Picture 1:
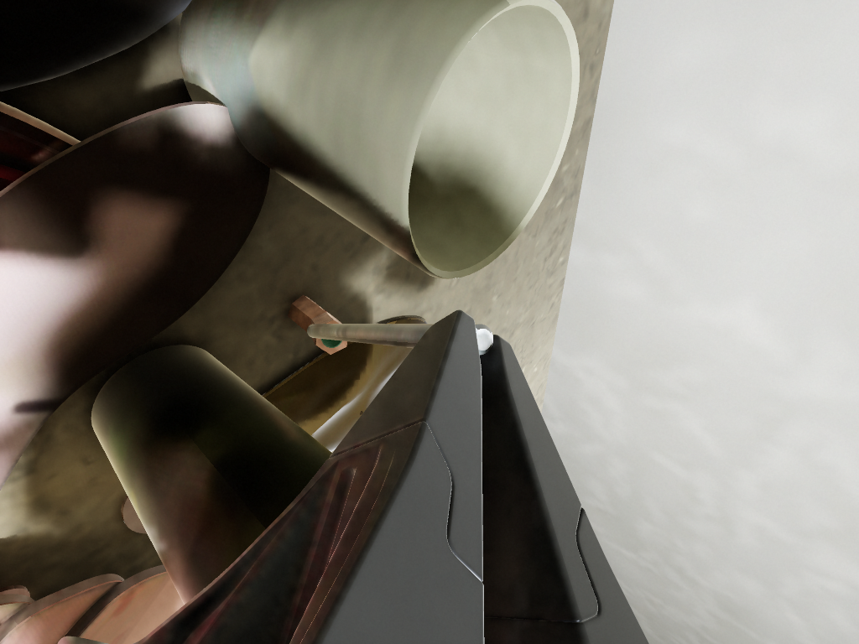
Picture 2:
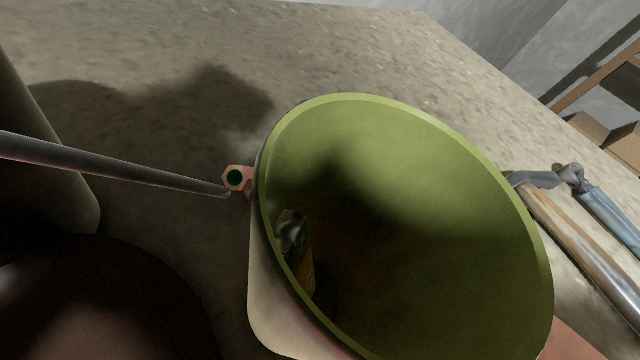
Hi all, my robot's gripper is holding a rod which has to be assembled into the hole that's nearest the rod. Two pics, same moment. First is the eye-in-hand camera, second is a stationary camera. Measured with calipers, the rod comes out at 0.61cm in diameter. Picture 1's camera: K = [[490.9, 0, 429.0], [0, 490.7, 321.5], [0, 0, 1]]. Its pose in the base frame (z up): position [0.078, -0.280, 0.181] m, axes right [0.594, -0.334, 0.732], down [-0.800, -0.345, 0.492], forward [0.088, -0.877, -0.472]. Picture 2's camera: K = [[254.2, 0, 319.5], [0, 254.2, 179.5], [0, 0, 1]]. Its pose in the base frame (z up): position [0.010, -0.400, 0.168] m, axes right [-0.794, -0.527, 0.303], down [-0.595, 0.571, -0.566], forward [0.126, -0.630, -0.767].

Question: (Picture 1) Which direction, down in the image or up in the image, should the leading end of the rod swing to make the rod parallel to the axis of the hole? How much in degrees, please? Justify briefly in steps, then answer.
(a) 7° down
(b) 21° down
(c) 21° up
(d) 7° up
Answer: Leading end at (313, 330)
50 mm back along its center line: (347, 332)
If it were straight, that would be at (325, 350)
The difference has a component of 16.5 px up in the image
At about 2.8 px/mm, that's 16.5 / 2.8 = 5.9 mm
Its tail end leans asin(5.9 / 50) = 7° that way, so its leading end points down in the image
Answer: d
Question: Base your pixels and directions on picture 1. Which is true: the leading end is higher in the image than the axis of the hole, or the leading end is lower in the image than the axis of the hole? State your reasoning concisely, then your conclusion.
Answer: Leading end at (313, 330), hole at (332, 337)
Gap along the axis ≈ 1.9 mm
Pushed straight in, it lands at (313, 330)
Its miss has a component of 8.0 px up in the image
Scale that way ≈ 2.18 px/mm
Offset = 8.0 / 2.18 = 3.7 mm
Answer: Higher
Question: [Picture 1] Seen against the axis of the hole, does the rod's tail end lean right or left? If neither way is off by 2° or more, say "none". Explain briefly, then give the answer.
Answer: Leading end at (313, 330)
50 mm back along its center line: (347, 332)
If it were straight, that would be at (325, 350)
The difference has a component of 23.4 px right
At about 2.86 px/mm, that's 23.4 / 2.86 = 8.2 mm
Its tail end leans asin(8.2 / 50) = 9° that way, so its leading end points left
Answer: Right
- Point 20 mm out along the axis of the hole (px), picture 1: (337, 344)
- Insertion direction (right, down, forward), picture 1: [-0.31, -0.12, 0.94]
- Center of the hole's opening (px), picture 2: (234, 177)
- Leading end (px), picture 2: (226, 193)
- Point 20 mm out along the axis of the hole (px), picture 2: (214, 176)
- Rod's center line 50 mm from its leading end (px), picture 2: (142, 174)
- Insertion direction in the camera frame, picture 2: [0.14, 0.02, 0.99]
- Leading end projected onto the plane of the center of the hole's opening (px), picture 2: (228, 192)
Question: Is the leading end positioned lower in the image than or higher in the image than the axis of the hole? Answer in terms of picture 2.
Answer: Lower
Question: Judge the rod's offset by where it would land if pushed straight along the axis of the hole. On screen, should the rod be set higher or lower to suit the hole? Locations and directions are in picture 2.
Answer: higher
